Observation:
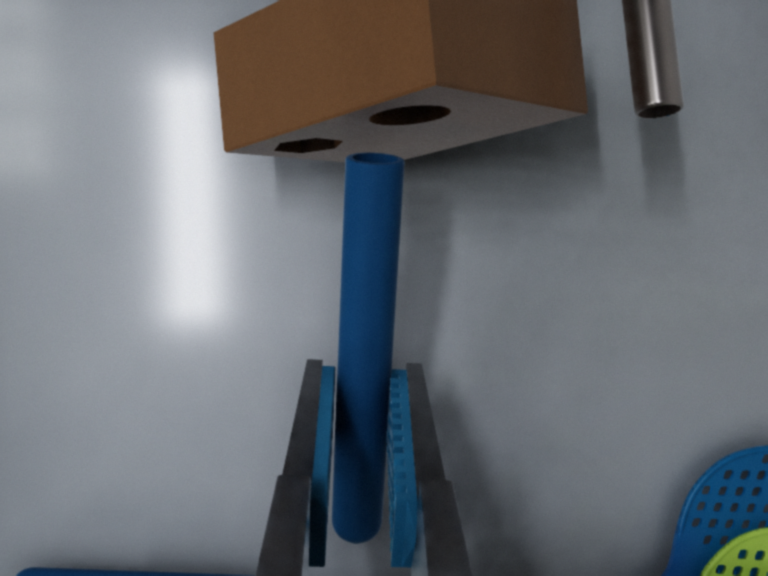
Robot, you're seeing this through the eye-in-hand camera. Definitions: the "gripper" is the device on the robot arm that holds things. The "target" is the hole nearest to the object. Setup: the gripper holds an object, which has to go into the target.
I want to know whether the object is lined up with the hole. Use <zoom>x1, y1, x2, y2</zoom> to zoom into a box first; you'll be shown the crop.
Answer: <zoom>190, 50, 500, 360</zoom>
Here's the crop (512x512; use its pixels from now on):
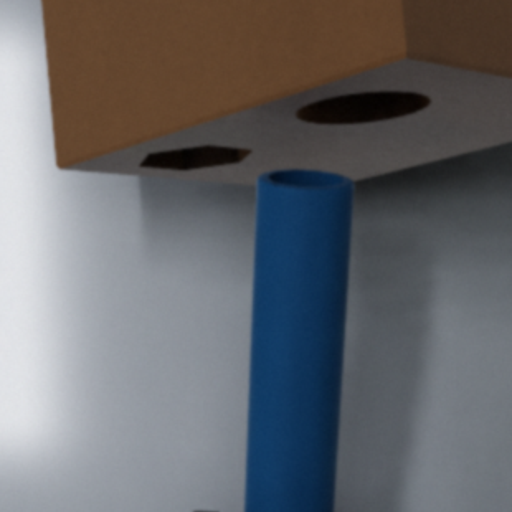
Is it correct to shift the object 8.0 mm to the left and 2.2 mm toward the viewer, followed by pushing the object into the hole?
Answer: Not yet. That move goes the wrong way. Tilt the object's back end 9° to the right and 22° toward the viewer, pivoting on its leading end. Move the object 8.0 mm to the right and 2.2 mm toward the viewer. Then guide it straight in.
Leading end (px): (305, 178)
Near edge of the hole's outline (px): (363, 92)
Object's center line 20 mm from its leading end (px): (298, 329)
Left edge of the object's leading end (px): (256, 176)
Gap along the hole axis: 7.6 mm
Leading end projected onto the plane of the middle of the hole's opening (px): (300, 118)
